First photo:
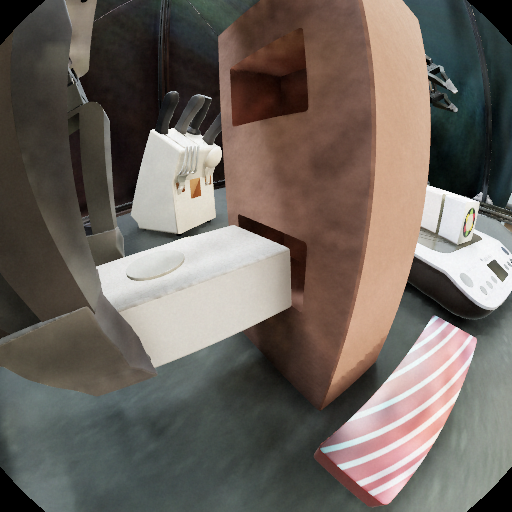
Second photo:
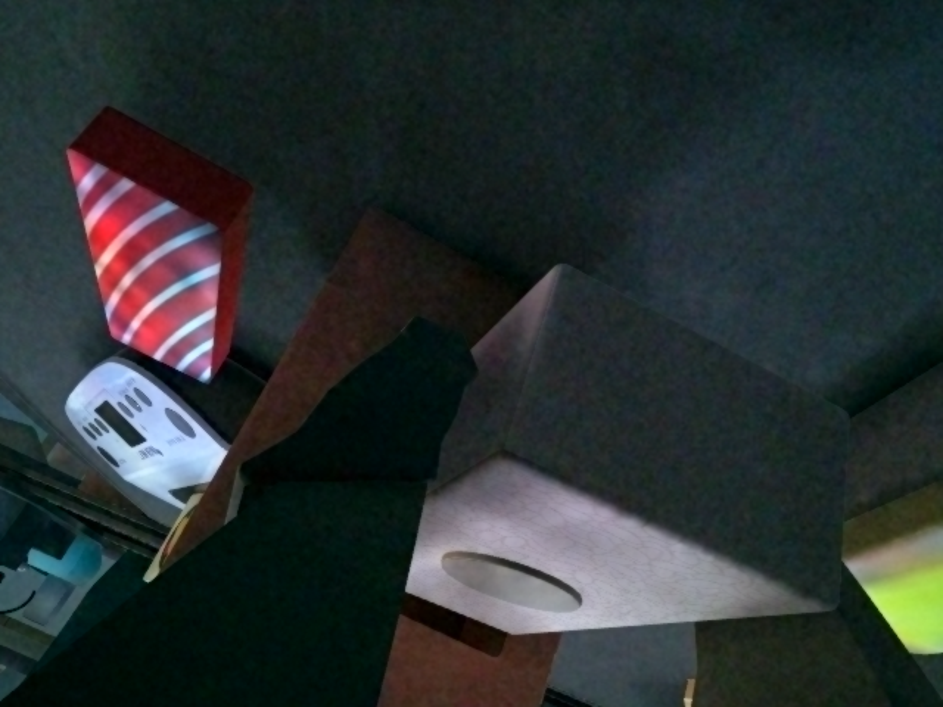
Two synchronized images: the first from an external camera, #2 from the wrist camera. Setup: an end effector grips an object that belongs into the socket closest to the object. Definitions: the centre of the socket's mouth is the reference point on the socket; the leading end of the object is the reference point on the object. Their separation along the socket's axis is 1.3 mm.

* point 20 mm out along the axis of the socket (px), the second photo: [464, 529]
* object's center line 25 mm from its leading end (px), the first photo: [197, 284]
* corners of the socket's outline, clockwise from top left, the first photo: [237, 213], [307, 243], [301, 313], [241, 267]
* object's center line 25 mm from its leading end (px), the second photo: [498, 516]
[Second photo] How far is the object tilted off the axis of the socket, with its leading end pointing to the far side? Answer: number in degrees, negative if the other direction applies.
-2
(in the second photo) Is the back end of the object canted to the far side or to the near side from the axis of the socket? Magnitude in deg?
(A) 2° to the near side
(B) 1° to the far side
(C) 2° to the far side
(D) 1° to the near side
C
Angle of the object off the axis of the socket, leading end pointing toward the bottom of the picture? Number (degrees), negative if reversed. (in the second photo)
1
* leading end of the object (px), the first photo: [260, 261]
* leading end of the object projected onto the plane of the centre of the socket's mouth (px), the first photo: [263, 260]
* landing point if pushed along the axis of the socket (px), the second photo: [440, 540]
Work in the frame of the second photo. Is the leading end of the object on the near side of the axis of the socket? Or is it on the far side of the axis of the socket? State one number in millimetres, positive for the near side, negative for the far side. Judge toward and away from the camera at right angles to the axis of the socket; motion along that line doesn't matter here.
-2.7
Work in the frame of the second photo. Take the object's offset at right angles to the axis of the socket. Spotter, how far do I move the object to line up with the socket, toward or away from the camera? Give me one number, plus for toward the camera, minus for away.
+2.7 mm
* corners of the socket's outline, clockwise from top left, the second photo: [356, 433], [542, 527], [498, 659], [291, 564]
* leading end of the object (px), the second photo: [442, 539]
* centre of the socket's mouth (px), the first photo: [266, 258]
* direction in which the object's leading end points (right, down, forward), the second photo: [-0.37, 0.36, 0.86]
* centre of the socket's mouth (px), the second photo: [426, 544]
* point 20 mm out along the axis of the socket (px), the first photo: [216, 275]
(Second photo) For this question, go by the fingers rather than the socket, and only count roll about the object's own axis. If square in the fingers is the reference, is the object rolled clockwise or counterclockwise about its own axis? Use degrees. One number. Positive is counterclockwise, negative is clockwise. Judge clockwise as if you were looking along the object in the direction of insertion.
0
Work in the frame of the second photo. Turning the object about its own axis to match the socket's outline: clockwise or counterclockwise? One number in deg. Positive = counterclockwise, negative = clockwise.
-3
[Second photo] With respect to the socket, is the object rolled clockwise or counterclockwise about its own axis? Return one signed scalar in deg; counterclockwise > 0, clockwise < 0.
3
